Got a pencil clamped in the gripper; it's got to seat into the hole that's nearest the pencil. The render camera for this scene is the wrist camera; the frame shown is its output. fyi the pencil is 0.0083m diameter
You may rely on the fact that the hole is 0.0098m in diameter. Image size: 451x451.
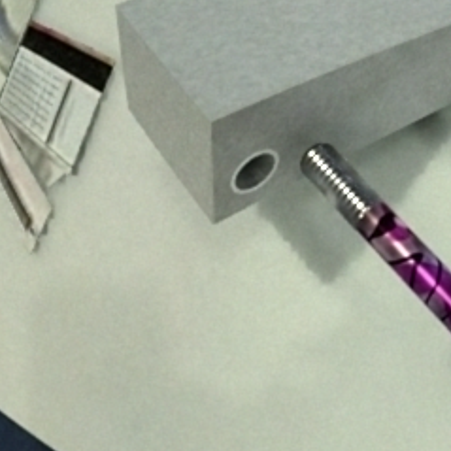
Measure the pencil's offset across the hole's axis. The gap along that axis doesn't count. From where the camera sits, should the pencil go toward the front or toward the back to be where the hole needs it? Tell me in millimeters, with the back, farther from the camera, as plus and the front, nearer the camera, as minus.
-4.4 mm

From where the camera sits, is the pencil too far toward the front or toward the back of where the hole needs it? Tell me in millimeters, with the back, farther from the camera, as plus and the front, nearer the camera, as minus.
+4.4 mm

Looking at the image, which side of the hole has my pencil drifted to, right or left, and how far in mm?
Right, 11.2 mm

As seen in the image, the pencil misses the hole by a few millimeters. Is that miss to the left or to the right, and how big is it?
To the right, 11.2 mm

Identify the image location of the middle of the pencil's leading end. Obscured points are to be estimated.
(313, 155)

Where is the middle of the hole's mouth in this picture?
(255, 171)

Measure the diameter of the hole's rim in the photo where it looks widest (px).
48 px

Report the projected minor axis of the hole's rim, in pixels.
25 px

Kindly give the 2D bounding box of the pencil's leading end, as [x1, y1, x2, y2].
[297, 140, 329, 170]

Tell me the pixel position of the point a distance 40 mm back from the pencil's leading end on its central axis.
(445, 296)

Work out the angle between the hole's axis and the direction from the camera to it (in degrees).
59°

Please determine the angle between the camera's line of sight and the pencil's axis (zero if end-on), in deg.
61°

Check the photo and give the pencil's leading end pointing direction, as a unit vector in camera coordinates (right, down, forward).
[-0.64, -0.68, 0.35]

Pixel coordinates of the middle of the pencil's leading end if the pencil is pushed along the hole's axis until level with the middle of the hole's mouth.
(302, 143)
